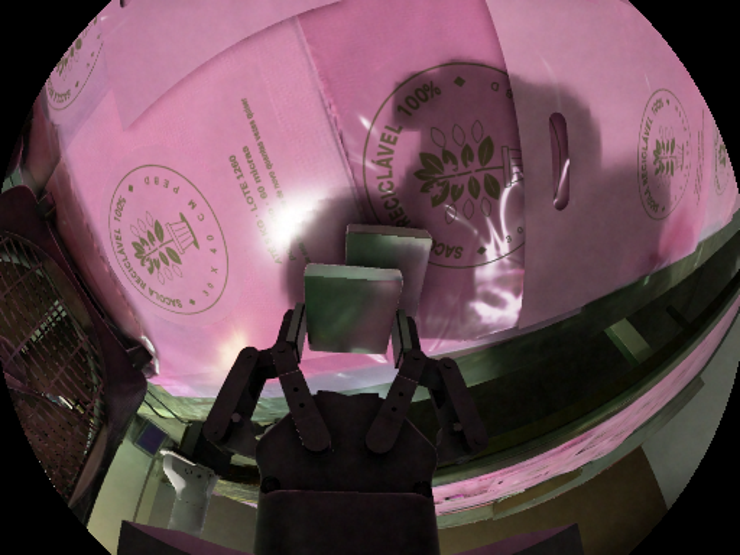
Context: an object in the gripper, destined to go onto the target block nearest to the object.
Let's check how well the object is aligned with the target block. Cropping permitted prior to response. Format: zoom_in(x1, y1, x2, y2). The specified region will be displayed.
zoom_in(220, 180, 450, 410)
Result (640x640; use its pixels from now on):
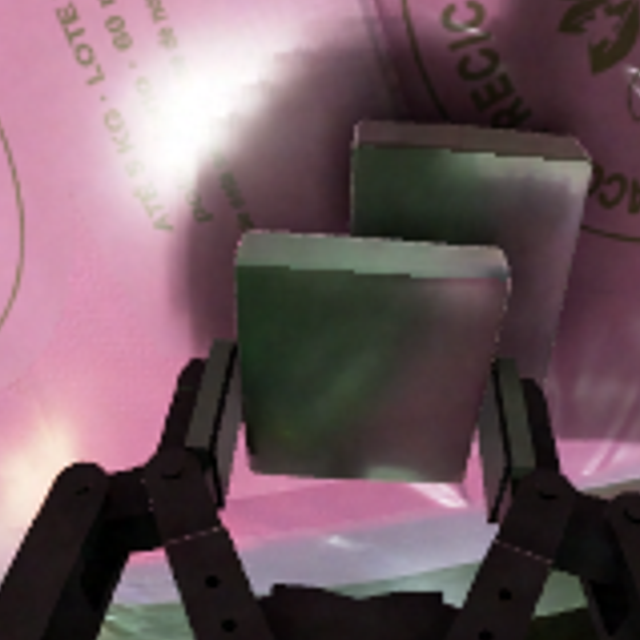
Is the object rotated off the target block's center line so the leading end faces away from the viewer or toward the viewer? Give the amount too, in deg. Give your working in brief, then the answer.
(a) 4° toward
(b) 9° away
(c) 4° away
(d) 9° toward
If it were straight, the object would be seen about 38° from end-on
It's seen about 42° from end-on
Its back end leans 42 - 38 = 4° away from the viewer, so its leading end points toward the viewer
=> a
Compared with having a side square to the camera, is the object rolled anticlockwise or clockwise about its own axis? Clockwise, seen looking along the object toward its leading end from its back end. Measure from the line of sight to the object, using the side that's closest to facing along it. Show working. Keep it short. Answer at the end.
Across its leading end, its midline runs from [247, 346] to [480, 360]
Square to the camera, that would run from [247, 348] to [481, 357]
So it's rolled about 2° clockwise
=> Clockwise
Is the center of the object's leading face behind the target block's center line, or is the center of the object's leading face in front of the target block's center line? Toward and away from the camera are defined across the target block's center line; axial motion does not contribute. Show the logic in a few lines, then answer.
Leading end at [364, 353], target block at [457, 300]
Gap along the axis ≈ 5.7 mm
Pushed straight on, it lands at [365, 340]
Its miss has a component of 38.1 px away from the viewer
Scale that way ≈ 3.19 px/mm
Offset = 38.1 / 3.19 = 11.9 mm
=> Behind
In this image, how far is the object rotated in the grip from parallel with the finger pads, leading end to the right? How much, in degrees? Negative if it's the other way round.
0
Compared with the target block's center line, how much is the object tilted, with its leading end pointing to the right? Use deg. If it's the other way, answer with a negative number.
-1
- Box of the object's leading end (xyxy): [240, 227, 504, 449]
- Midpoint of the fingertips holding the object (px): [362, 379]
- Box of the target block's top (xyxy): [342, 143, 596, 421]
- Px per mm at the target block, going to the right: 4.0
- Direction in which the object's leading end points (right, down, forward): [-0.03, -0.58, 0.81]
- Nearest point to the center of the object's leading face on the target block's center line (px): [459, 313]
